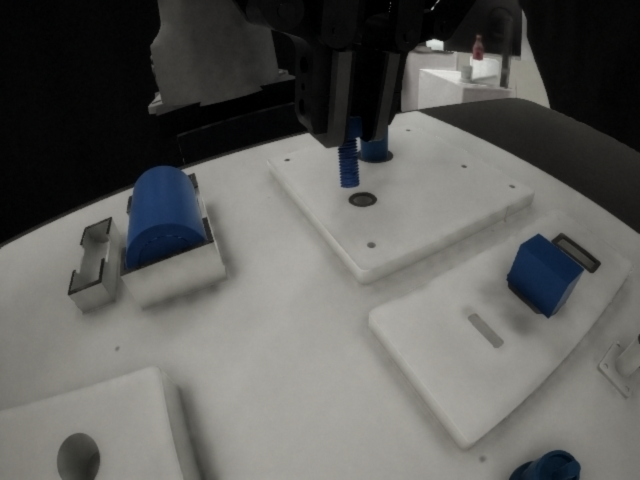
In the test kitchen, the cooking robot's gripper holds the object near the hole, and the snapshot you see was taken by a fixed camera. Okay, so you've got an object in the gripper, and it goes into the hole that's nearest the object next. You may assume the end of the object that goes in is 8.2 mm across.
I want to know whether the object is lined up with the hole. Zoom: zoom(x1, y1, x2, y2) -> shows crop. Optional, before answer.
zoom(280, 120, 410, 250)
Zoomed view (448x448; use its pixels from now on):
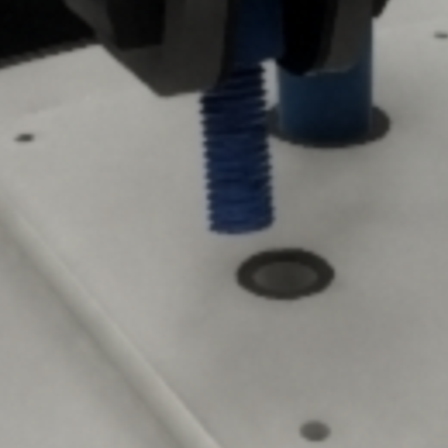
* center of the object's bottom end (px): [241, 226]
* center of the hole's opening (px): [285, 273]
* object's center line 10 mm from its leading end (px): [236, 145]
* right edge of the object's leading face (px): [275, 224]
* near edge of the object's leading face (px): [241, 234]
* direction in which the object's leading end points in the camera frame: [0.09, 0.92, 0.39]
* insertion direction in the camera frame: [0.08, 0.77, 0.63]
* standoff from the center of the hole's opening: 11 mm
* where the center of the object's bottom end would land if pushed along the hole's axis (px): [244, 303]
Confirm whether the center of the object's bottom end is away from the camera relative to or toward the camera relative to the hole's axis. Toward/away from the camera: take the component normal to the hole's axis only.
toward
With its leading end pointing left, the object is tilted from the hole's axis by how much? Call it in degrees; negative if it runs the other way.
-2
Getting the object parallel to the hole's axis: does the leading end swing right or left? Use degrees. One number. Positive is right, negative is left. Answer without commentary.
-2
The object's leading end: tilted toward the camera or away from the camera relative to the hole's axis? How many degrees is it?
16 deg toward
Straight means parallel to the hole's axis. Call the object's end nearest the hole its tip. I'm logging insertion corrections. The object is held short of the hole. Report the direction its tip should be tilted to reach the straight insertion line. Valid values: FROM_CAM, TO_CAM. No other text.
FROM_CAM
